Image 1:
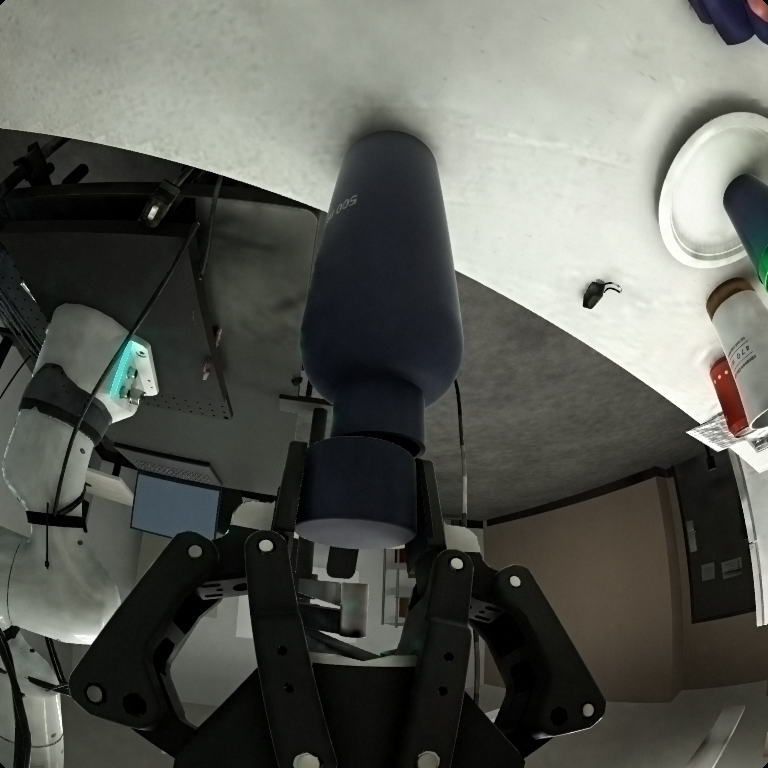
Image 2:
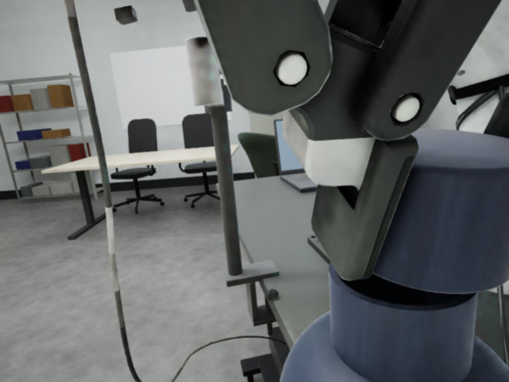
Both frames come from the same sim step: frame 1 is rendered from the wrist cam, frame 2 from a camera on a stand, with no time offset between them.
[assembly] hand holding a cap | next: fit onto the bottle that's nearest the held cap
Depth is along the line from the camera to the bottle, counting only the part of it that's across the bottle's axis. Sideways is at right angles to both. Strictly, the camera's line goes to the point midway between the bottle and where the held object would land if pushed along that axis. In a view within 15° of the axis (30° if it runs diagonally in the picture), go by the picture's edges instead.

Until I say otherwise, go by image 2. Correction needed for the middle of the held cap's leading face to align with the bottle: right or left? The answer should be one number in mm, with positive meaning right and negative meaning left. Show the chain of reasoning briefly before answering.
Leading end at (417, 245), bottle at (397, 270)
Gap along the axis ≈ 5.8 mm
Pushed straight on, it lands at (416, 264)
Its miss has a component of 19.2 px right
Scale that way ≈ 4.05 px/mm
Offset = 19.2 / 4.05 = 4.7 mm
Final answer: -4.7
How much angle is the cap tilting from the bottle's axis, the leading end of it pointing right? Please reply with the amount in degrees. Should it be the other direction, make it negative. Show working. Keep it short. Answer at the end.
Leading end at (417, 245)
20 mm back along its center line: (429, 175)
If it were straight, that would be at (420, 173)
The difference has a component of 8.7 px right
At about 4.42 px/mm, that's 8.7 / 4.42 = 2.0 mm
Its rear end leans asin(2.0 / 20) = 6° that way, so its leading end points left
Final answer: -6
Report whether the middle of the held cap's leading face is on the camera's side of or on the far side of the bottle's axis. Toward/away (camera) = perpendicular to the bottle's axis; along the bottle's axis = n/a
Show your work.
Image 2: leading end at (417, 245), bottle at (397, 270)
Image 1: leading end at (358, 463), bottle at (377, 449)
Let g be the gap along the axis, d the offset away from image 2's camera, and s the offset to the right in image 2
s ≈ 4.8 mm
In image 2 it looks 7.3 mm out along the axis: 0.89 g + 0.46 d - 0.01 s = 7.3
In image 1 it looks -6.7 mm across the axis (right is positive): -0.75 d - 0.66 s = -6.7
Solving: g = 5.8 mm, d = 4.7 mm
Final answer: far side
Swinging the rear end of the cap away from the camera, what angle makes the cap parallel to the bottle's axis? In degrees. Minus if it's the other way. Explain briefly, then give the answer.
Leading end at (417, 245)
20 mm back along its center line: (429, 175)
If it were straight, that would be at (420, 173)
The difference has a component of 1.5 px towards the camera
At about 0.85 px/mm, that's 1.5 / 0.85 = 1.8 mm
Its rear end leans asin(1.8 / 20) = 5° that way, so its leading end points away from the camera
Final answer: 5
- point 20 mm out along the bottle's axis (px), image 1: (375, 501)
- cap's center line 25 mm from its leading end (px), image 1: (354, 527)
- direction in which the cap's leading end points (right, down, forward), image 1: [0.02, -0.79, 0.62]
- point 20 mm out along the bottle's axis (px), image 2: (399, 199)
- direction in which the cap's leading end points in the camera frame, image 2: [0.03, 0.93, 0.36]
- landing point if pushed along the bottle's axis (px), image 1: (359, 448)
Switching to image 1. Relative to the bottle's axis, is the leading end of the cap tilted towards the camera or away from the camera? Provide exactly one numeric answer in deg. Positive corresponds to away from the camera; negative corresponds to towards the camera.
8
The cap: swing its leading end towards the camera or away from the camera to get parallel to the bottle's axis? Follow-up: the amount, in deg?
towards, 8°
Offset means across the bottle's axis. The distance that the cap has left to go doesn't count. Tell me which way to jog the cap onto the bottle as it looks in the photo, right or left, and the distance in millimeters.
Right, 6.7 millimeters
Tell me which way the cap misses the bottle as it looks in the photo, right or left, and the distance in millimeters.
Left, 6.7 millimeters
